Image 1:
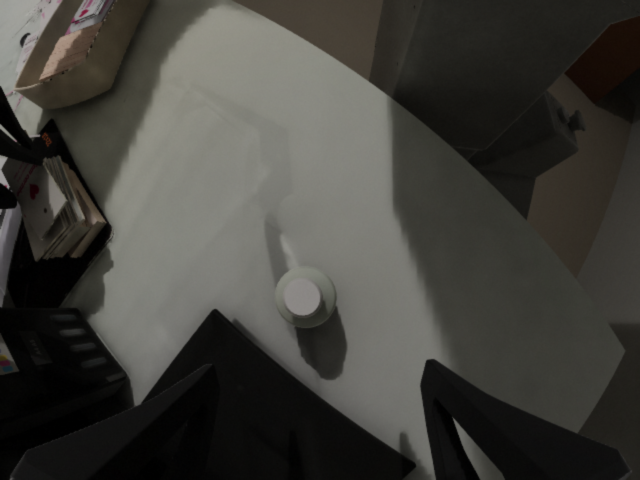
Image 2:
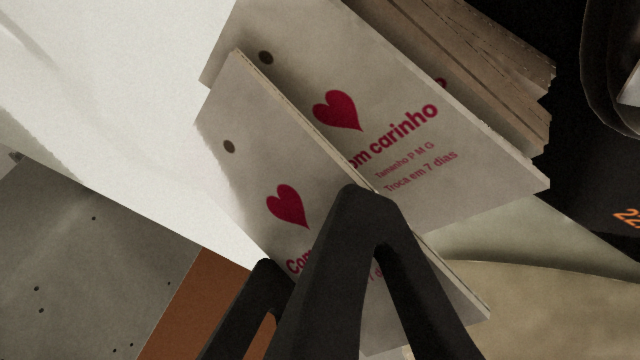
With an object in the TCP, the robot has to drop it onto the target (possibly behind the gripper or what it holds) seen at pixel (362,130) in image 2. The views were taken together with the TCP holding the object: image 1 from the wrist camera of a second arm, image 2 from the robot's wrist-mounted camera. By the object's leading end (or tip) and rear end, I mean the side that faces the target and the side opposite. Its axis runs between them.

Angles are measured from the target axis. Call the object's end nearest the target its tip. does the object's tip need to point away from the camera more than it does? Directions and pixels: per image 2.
no
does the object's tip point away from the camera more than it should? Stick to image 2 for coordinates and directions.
yes
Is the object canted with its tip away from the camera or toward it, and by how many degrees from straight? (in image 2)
Tip away from the camera, 14°
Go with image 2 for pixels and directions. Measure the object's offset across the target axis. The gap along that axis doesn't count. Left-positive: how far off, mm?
3 mm
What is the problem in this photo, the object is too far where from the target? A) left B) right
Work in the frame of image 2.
A
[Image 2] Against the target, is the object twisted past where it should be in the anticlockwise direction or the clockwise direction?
anticlockwise
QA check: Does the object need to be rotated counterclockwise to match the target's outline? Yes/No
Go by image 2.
No
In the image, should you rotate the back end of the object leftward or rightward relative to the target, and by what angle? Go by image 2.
Rightward, 14°
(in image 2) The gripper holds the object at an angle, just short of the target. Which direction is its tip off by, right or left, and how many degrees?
Right, 14 degrees
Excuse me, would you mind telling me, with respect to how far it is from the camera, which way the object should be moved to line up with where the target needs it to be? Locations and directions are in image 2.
Nearer the camera
